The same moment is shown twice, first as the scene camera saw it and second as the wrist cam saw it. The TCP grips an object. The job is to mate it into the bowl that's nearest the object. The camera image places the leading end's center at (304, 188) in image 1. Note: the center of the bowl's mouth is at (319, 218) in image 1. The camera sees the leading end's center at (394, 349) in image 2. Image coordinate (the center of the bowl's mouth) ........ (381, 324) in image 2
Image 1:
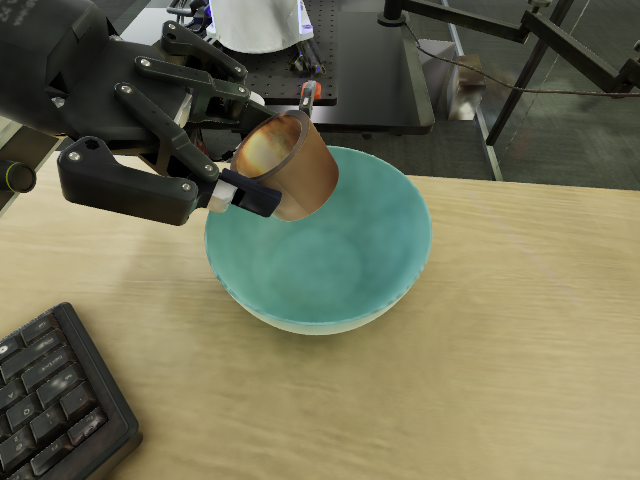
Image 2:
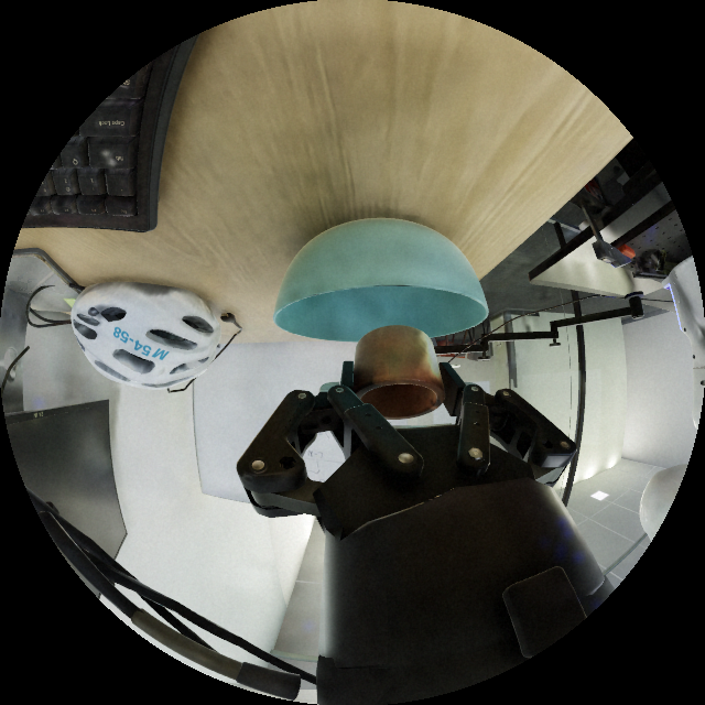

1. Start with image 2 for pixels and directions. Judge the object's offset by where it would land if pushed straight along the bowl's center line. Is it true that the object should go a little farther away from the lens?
Yes
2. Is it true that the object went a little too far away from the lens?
No
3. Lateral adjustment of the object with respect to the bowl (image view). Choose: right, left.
Left
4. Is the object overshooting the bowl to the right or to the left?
right
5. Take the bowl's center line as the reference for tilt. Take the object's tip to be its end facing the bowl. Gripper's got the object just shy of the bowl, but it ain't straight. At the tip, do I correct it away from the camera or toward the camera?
Toward
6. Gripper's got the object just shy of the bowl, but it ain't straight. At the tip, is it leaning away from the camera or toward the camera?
Away
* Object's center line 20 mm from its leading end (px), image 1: (288, 170)
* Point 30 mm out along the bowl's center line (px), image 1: (319, 190)
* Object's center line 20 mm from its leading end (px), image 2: (395, 372)
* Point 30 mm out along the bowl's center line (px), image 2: (382, 361)
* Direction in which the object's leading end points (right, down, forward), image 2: [0.05, -0.80, 0.60]
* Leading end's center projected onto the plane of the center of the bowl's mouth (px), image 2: (393, 321)
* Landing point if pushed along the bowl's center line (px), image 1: (305, 209)
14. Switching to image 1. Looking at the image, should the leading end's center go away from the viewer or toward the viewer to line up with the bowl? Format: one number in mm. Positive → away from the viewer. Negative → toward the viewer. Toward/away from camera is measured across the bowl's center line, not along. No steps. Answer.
-9.2
